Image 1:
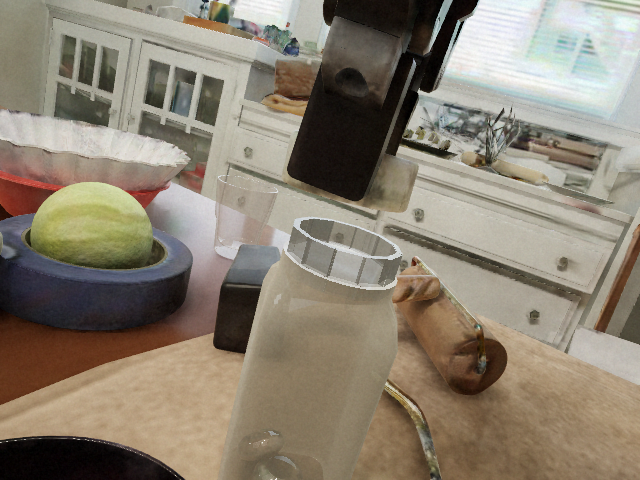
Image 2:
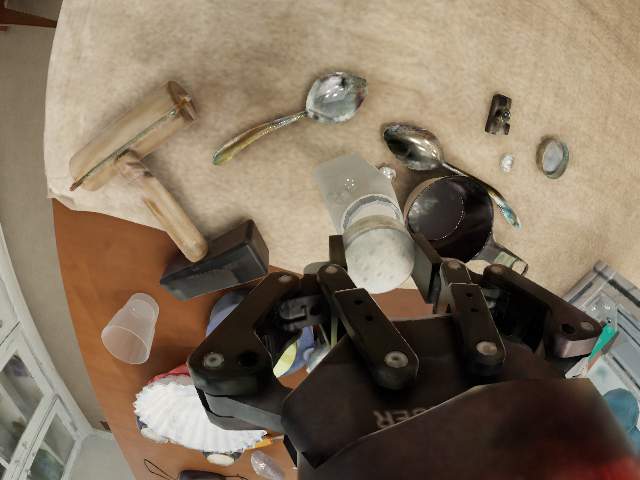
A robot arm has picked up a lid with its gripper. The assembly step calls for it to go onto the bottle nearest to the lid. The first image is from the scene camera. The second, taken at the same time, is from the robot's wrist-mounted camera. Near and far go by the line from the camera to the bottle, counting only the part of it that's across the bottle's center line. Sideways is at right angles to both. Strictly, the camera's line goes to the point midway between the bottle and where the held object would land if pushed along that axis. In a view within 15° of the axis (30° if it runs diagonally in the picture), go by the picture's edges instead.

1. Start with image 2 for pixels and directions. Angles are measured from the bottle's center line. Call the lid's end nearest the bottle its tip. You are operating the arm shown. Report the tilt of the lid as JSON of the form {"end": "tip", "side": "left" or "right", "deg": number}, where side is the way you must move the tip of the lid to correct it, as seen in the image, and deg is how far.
{"end": "tip", "side": "left", "deg": 5}
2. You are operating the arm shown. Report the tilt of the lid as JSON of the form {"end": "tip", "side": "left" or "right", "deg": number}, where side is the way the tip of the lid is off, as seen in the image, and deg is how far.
{"end": "tip", "side": "right", "deg": 5}
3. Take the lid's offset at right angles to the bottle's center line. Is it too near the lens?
No
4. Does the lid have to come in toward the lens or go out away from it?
in
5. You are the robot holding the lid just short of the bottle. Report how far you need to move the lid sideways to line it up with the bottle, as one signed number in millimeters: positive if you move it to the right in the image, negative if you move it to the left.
+5.9 mm
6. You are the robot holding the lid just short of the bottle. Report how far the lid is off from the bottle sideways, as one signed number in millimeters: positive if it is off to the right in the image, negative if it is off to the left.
-5.9 mm
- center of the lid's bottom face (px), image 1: [342, 195]
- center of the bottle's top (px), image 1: [347, 236]
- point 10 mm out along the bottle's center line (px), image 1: [357, 205]
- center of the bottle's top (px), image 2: [376, 229]
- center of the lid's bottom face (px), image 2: [374, 247]
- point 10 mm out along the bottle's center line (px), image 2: [380, 237]
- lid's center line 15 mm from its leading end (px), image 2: [379, 262]
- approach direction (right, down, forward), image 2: [-0.10, -0.44, 0.89]
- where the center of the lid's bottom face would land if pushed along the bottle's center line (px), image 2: [369, 239]
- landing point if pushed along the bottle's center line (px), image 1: [333, 228]
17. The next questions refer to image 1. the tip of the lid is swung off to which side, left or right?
right
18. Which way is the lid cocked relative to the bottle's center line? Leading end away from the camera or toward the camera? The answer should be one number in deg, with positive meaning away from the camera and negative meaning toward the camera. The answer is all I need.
-5
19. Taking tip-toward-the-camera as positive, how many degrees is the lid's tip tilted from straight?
5 degrees
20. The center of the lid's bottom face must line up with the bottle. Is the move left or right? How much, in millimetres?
right, 5.1 mm
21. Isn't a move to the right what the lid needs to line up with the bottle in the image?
Yes
